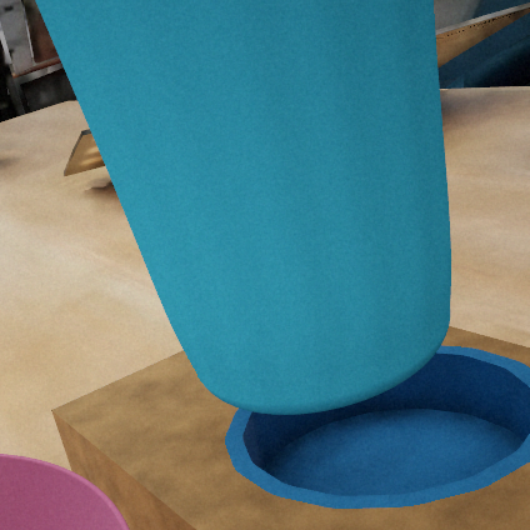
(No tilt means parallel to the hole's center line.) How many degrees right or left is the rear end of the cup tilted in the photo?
3.1° left.
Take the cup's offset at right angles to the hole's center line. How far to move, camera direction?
9.1 mm toward the camera.
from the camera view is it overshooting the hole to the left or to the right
to the left
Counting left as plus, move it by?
-10.4 mm
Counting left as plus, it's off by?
10.4 mm
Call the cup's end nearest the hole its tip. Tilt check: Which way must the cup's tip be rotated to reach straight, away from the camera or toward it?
The tip must be rotated 4.2° toward the camera.
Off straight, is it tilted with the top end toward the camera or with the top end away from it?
Top toward
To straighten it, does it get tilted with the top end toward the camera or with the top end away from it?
Top away
